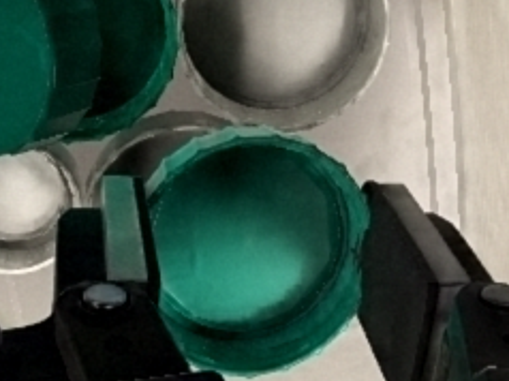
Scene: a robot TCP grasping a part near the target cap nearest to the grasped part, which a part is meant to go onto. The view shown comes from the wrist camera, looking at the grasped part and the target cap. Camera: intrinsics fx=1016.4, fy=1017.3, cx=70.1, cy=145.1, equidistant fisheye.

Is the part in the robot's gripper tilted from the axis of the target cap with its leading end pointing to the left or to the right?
left
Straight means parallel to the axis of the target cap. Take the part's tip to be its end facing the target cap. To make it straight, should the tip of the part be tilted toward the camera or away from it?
The tip should be tilted 3.6° toward the camera.
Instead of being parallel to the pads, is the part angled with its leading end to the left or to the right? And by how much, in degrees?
0.0 degrees
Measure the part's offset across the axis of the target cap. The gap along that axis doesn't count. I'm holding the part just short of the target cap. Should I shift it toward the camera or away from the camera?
I should shift it away from the camera.
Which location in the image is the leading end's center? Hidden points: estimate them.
(242, 238)
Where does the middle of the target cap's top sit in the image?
(184, 224)
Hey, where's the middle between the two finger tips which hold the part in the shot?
(245, 237)
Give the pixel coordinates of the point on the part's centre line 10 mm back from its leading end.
(252, 257)
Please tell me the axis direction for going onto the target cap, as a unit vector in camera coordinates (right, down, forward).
[0.05, -0.30, 0.95]
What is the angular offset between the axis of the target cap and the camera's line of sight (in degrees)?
22.2
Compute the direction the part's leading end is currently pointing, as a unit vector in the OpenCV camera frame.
[0.00, -0.23, 0.97]
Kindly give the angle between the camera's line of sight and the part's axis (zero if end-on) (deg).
20.7
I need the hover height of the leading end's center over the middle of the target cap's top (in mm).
20.6
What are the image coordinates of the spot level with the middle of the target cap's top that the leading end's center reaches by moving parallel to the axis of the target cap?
(231, 195)
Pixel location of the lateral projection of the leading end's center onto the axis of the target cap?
(190, 269)
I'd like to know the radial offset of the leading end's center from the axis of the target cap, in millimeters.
10.5
